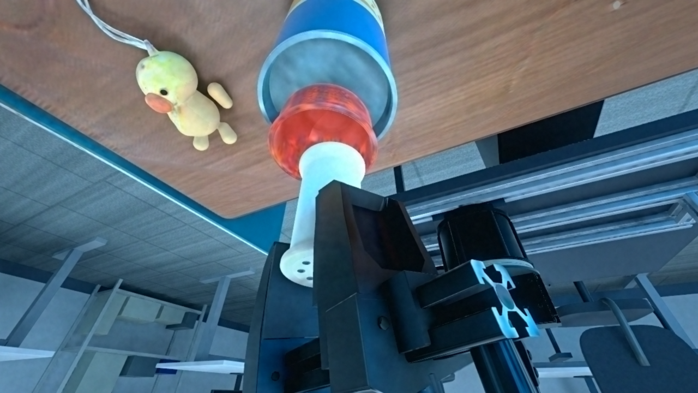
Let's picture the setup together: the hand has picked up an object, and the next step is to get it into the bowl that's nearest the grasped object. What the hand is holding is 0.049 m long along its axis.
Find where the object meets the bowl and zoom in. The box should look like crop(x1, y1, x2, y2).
crop(230, 50, 460, 280)
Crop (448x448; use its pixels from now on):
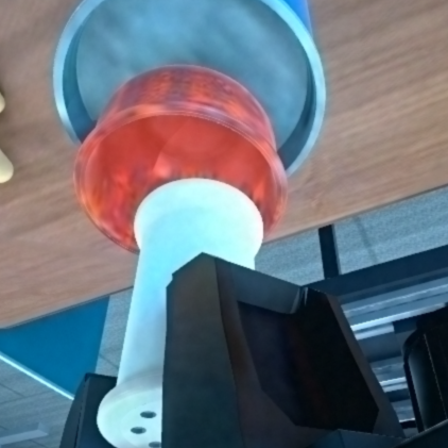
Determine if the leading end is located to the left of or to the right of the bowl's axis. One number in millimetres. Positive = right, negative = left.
4.5
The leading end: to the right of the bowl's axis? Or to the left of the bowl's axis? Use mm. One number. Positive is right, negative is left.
4.5
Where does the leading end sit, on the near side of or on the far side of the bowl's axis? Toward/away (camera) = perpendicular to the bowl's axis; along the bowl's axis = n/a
far side
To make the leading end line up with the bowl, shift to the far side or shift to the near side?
near side
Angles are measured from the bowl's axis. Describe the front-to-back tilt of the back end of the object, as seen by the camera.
Leaning toward the camera
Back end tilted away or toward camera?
toward
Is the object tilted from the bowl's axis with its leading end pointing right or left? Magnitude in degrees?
left, 0.1 degrees
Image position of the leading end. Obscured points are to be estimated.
(199, 230)
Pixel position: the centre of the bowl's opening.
(181, 199)
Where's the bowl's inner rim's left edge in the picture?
(83, 189)
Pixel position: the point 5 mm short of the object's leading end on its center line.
(198, 245)
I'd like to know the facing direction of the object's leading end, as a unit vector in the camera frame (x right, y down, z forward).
[0.00, -0.75, 0.66]
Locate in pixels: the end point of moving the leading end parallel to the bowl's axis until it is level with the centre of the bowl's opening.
(199, 220)
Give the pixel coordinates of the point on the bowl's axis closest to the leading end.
(180, 209)
